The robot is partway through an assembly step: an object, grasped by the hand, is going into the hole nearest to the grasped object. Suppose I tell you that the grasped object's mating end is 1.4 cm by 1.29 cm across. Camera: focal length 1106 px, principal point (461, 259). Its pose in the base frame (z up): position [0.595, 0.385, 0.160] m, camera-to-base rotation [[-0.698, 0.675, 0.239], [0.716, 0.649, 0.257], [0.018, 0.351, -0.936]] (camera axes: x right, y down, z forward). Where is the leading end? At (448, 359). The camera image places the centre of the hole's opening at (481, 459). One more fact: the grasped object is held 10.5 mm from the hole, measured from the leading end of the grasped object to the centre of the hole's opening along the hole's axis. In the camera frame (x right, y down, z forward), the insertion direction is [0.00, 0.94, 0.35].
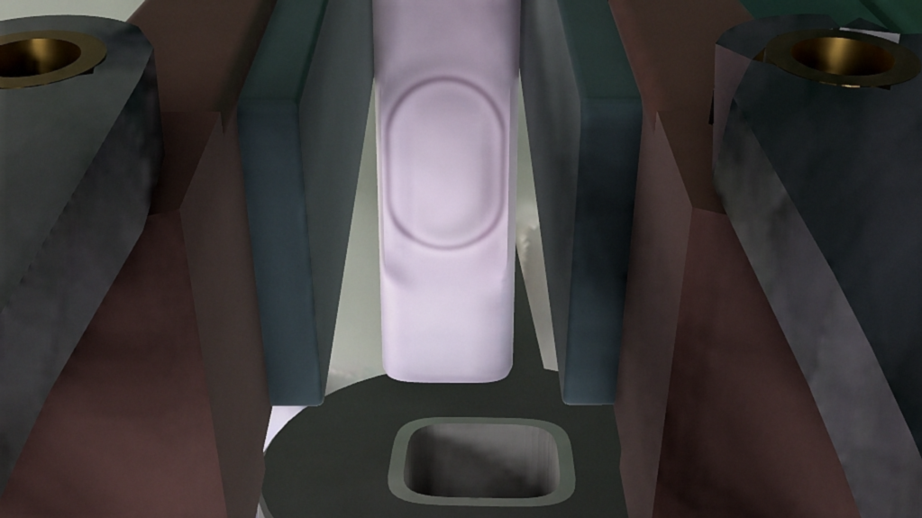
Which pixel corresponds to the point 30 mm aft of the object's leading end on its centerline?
(447, 92)

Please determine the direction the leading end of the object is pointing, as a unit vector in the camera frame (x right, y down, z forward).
[0.00, 0.92, 0.38]

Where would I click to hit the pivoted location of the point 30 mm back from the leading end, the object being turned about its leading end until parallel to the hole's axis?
(448, 89)

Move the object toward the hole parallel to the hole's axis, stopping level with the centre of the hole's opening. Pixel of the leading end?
(448, 443)

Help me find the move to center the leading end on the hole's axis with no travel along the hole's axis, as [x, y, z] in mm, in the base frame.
[-2.6, 2.6, 3.4]

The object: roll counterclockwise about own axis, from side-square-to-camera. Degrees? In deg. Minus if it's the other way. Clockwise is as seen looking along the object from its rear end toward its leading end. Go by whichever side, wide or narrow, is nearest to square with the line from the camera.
-2

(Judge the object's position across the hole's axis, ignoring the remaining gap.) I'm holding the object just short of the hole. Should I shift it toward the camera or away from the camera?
I should shift it toward the camera.

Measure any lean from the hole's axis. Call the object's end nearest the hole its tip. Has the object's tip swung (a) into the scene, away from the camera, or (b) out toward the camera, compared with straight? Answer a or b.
a

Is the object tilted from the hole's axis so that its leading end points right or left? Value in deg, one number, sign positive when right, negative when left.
0

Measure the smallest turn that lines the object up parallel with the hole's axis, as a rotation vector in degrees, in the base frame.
[1, -1, 0]

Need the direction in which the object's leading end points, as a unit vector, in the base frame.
[0.72, 0.70, -0.03]
